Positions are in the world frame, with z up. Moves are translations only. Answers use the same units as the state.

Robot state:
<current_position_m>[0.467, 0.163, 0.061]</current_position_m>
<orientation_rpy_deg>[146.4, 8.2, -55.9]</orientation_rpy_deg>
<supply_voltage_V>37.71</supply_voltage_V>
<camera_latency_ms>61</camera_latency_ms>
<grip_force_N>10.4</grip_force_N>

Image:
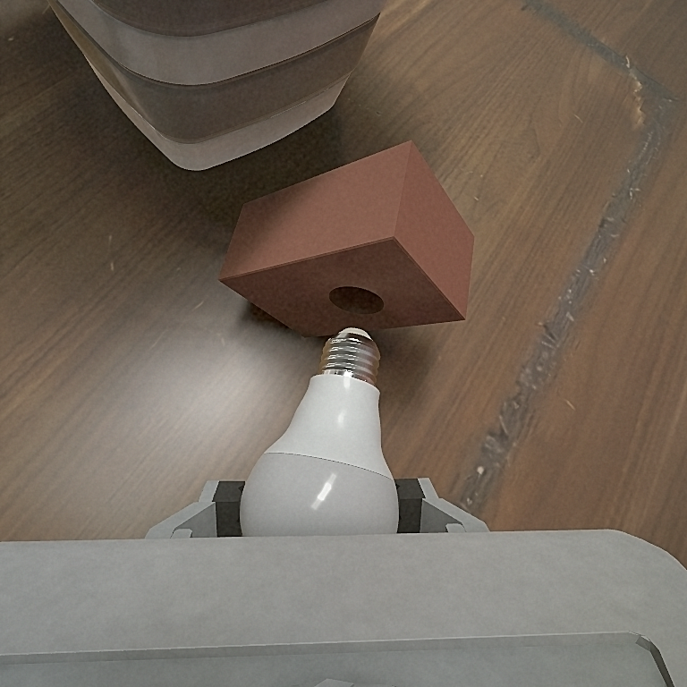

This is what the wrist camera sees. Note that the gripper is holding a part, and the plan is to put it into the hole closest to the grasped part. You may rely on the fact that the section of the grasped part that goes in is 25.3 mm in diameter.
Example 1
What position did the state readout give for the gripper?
[0.467, 0.163, 0.061]

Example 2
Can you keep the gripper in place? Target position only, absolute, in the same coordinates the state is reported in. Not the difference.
[0.467, 0.163, 0.061]
